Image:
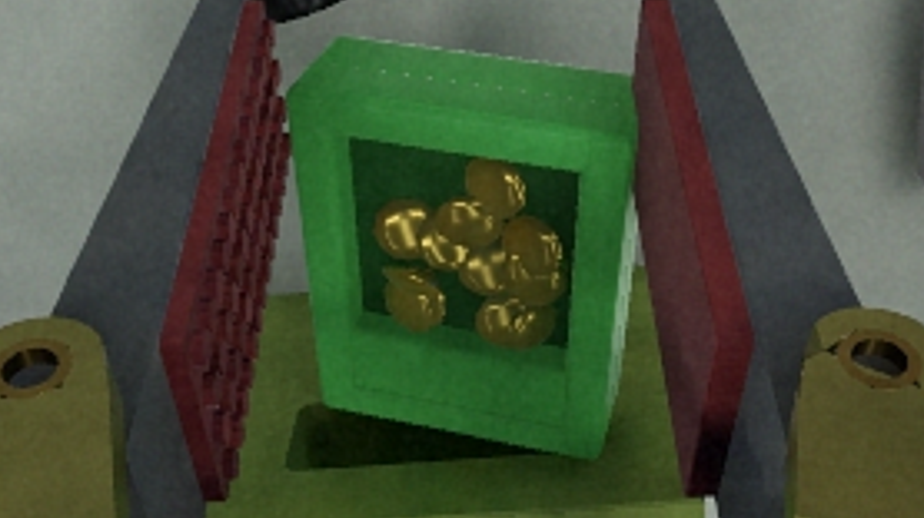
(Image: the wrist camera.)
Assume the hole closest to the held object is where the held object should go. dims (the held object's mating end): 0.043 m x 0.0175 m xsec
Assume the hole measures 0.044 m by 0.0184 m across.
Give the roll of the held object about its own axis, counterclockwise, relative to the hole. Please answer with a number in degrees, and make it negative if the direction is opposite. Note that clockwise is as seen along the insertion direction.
-16
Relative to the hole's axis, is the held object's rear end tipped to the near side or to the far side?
near side
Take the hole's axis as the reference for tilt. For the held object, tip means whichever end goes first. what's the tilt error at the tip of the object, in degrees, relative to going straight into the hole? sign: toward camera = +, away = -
-10°
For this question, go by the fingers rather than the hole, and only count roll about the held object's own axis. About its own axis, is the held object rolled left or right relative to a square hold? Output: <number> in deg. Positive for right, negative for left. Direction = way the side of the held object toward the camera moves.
-17
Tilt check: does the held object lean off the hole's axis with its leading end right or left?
left
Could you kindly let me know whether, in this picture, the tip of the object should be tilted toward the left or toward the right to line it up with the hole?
The tip should be tilted toward the right.
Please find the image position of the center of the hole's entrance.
(430,426)
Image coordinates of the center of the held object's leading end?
(471,400)
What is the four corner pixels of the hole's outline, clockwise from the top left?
(299,403), (568,384), (575,451), (282,472)
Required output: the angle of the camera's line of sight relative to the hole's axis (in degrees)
55°
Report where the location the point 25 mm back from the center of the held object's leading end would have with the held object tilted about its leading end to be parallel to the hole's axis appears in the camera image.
(454,254)
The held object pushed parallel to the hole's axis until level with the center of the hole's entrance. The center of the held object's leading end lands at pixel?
(474,422)
